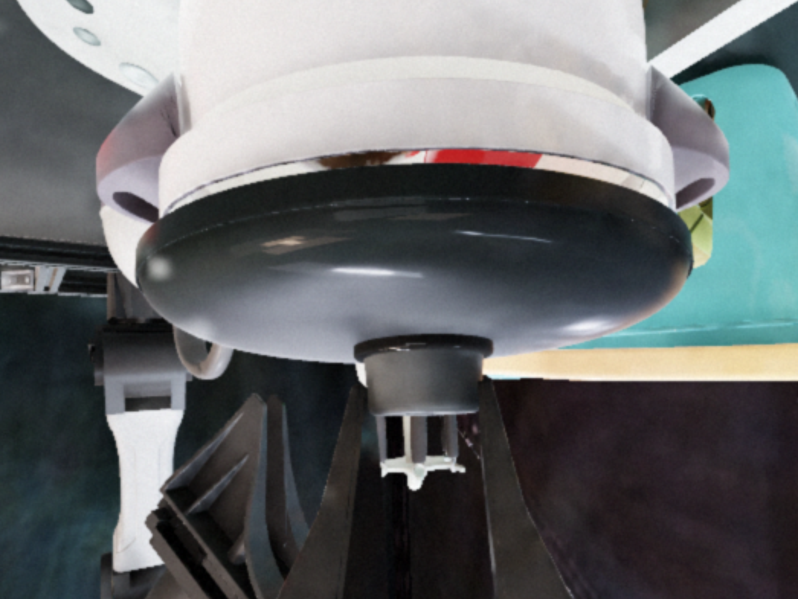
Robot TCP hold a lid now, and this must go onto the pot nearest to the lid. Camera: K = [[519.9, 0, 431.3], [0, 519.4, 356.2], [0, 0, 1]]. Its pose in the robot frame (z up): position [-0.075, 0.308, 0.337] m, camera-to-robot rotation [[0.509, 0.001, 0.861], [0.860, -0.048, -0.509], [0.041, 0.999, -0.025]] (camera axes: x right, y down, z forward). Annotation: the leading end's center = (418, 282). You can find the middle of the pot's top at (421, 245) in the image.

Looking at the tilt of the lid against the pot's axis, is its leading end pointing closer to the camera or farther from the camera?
Farther
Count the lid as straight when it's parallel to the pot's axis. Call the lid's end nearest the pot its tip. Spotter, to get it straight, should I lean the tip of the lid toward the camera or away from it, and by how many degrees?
Toward the camera, 7°
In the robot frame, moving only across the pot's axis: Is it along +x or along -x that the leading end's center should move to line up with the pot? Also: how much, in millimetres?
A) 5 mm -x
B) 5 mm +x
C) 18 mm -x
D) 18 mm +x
B
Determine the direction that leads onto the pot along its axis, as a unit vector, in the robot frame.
[0.00, 0.00, -1.00]
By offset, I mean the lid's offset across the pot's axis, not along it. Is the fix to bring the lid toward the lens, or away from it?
Away from the lens, 6 mm.
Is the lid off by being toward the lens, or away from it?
Toward the lens, 6 mm.
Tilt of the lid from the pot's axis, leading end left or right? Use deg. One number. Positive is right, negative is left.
0
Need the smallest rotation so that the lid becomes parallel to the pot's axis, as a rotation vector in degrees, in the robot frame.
[3, 6, 0]
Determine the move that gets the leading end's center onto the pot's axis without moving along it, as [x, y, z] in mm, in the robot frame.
[5.5, -2.1, 0.0]
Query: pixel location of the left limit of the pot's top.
(185, 253)
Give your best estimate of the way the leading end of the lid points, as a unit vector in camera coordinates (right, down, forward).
[-0.04, -0.99, 0.14]
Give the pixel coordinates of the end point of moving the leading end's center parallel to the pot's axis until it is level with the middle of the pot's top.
(416, 239)
